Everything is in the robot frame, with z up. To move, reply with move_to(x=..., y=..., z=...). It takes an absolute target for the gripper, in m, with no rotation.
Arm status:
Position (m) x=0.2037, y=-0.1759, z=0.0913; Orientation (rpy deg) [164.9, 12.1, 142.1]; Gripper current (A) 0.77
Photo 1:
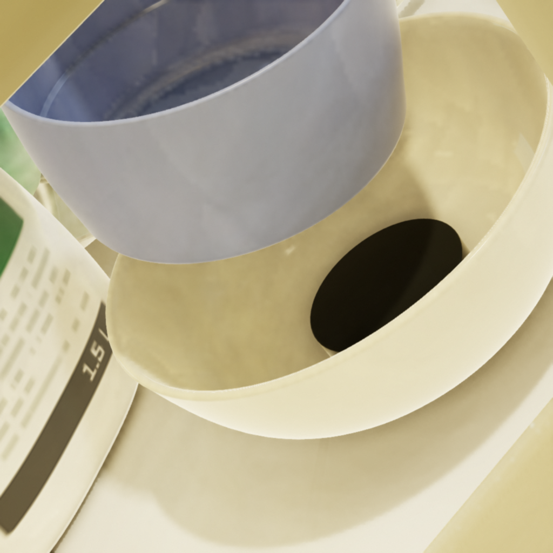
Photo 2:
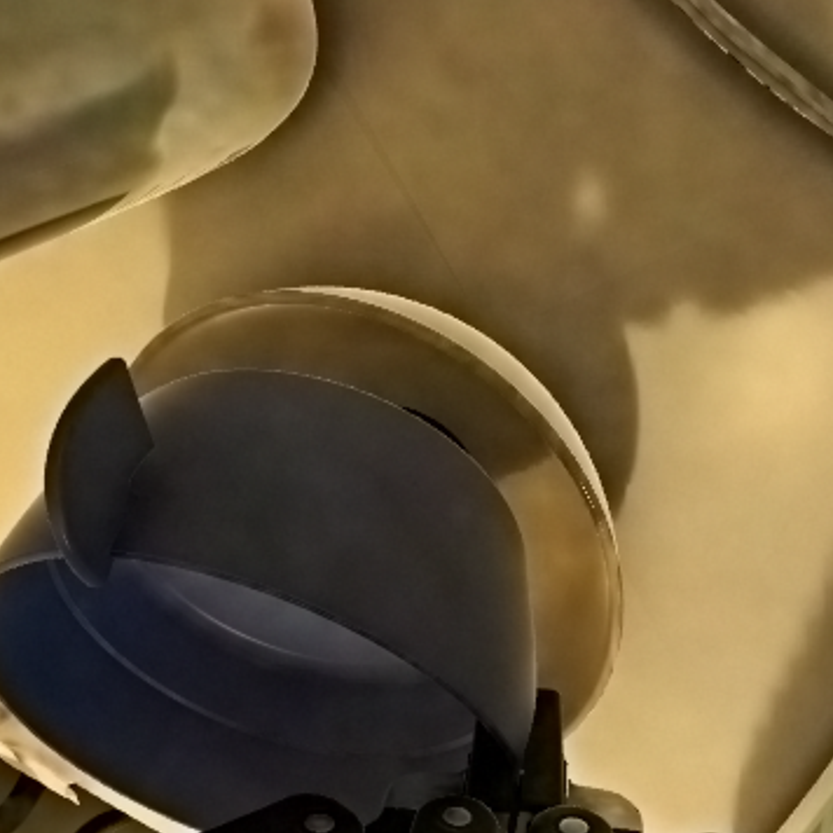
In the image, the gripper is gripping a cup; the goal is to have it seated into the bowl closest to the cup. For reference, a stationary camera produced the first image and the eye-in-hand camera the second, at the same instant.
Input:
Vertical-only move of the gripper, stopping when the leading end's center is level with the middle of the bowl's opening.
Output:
move_to(x=0.2037, y=-0.1759, z=0.0763)

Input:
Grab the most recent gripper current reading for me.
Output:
0.77 A
